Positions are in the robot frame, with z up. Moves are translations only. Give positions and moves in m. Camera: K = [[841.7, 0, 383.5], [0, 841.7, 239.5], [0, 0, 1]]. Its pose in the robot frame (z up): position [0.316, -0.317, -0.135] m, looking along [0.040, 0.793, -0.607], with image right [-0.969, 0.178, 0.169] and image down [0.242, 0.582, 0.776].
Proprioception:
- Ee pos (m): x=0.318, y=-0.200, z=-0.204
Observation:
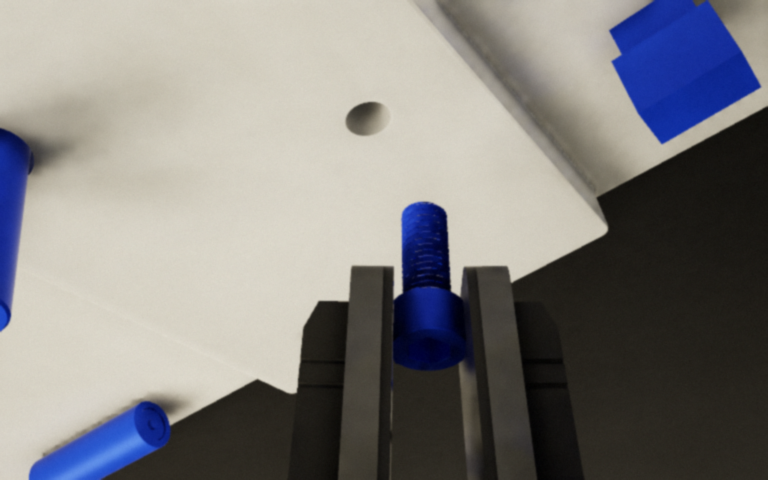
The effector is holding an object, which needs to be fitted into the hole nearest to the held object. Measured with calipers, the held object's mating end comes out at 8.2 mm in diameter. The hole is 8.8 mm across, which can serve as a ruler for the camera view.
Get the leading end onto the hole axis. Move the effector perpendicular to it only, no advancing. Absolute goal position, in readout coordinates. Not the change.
x=0.324, y=-0.200, z=-0.204
